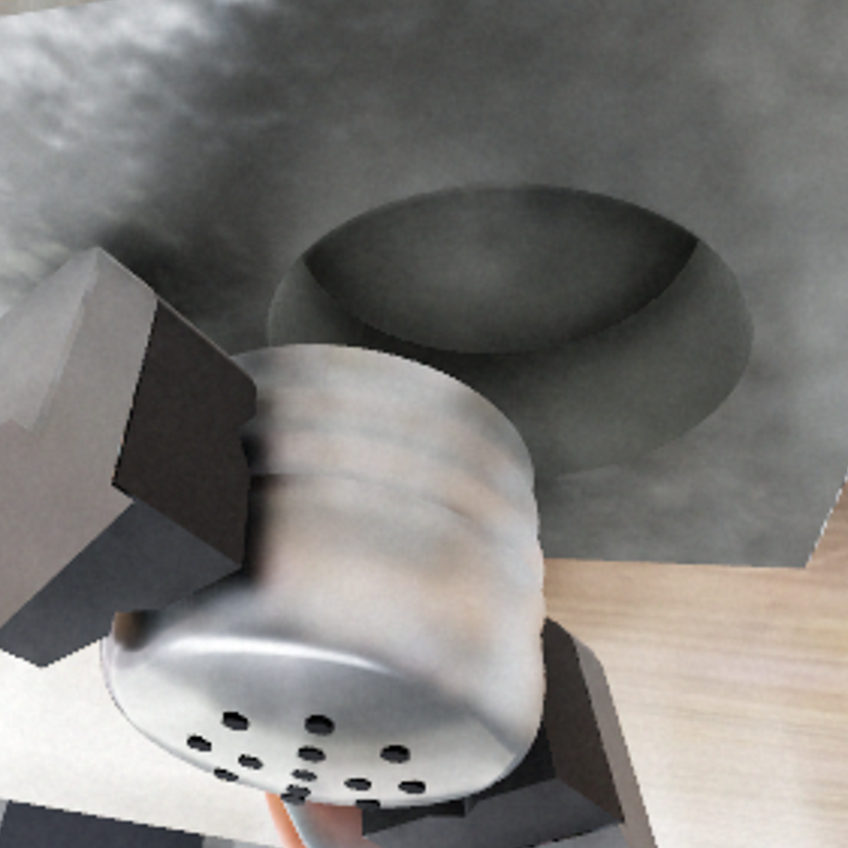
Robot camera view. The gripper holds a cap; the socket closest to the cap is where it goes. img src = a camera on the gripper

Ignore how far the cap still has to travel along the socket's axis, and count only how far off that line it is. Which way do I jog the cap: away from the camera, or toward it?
toward
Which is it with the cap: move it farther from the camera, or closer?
Move it closer to the camera, 14.8 mm.
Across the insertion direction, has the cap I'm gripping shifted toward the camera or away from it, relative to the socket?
It has shifted away from the camera.
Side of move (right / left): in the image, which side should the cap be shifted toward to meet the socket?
Right
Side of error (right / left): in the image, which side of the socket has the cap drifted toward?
Left
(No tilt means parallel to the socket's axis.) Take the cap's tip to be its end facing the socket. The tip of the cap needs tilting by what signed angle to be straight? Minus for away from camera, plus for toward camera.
+5°
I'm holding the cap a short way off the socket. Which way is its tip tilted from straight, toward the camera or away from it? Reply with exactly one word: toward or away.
away
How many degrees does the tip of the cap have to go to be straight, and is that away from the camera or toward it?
5°, toward the camera
